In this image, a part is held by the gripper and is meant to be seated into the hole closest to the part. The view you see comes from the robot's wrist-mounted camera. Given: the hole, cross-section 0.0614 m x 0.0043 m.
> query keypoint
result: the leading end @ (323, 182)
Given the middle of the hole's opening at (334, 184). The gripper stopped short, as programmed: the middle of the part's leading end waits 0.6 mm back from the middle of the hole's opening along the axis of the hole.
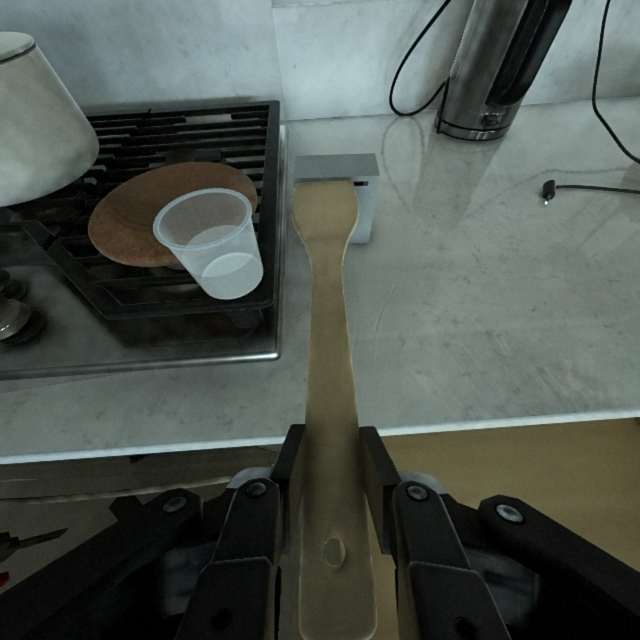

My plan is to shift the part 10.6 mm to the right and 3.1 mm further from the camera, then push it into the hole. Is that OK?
No. Swing the part's back end 4° further from the camera, pivoting on its leading end. Then make that move, and slide it straight in.
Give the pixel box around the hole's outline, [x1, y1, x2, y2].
[304, 181, 364, 187]
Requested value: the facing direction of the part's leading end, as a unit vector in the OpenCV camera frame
[-0.01, -0.81, 0.59]
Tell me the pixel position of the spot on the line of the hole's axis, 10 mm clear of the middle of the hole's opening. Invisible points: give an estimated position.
(334, 189)
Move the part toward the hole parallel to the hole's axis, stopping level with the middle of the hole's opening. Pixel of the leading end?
(323, 182)
